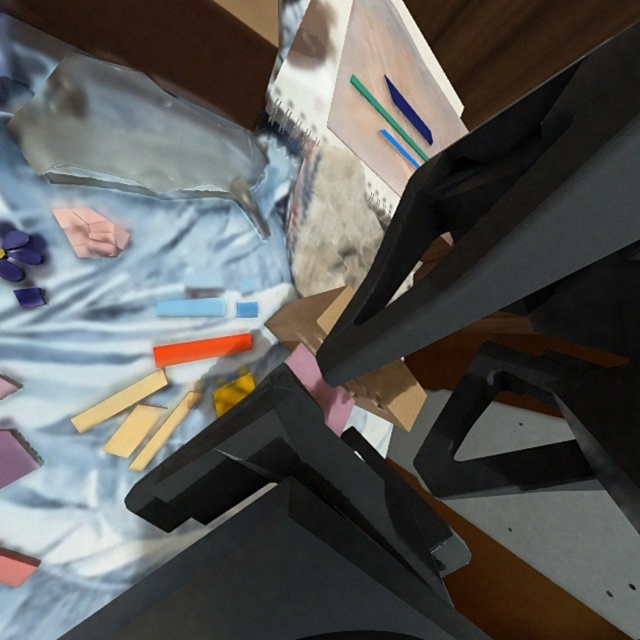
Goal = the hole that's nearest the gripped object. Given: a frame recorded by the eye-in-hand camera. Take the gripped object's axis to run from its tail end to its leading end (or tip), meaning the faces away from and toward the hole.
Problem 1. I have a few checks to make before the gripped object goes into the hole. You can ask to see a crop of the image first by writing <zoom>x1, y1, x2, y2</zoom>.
<zoom>270, 290, 390, 410</zoom>
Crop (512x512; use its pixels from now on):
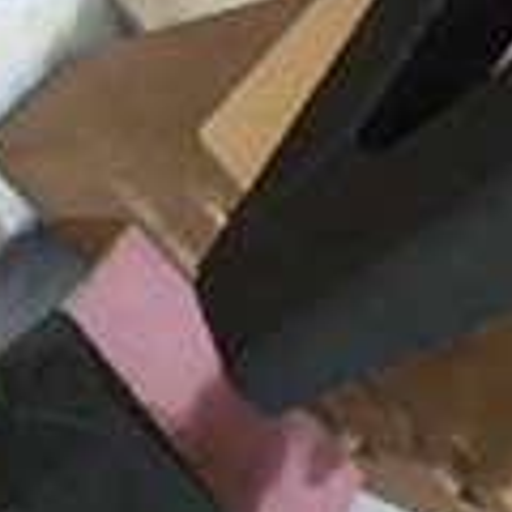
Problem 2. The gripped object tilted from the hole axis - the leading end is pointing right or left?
Left
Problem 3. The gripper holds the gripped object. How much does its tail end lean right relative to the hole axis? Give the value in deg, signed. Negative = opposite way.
6
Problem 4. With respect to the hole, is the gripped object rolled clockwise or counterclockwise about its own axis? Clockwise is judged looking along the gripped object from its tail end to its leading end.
Counterclockwise
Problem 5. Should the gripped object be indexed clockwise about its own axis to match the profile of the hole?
Yes
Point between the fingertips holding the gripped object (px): (189, 478)
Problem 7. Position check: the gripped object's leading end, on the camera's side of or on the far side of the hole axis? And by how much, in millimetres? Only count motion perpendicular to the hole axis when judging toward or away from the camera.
Can't tell exactly from this view: somewhere between 4.0 mm to the camera's side and 9.0 mm to the far side. I'd look again from closer, or from another side.
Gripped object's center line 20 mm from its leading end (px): (196, 446)
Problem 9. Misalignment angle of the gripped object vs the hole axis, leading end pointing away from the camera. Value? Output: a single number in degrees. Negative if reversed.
14
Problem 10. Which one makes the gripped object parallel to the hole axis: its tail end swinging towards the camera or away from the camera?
Away
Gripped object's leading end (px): (249, 355)
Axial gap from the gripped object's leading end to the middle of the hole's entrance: 3.1 mm
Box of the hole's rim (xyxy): [122, 197, 382, 466]
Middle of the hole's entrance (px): (259, 339)
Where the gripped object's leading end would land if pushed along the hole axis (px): (259, 341)
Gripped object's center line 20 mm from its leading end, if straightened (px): (182, 443)
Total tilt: 15 deg
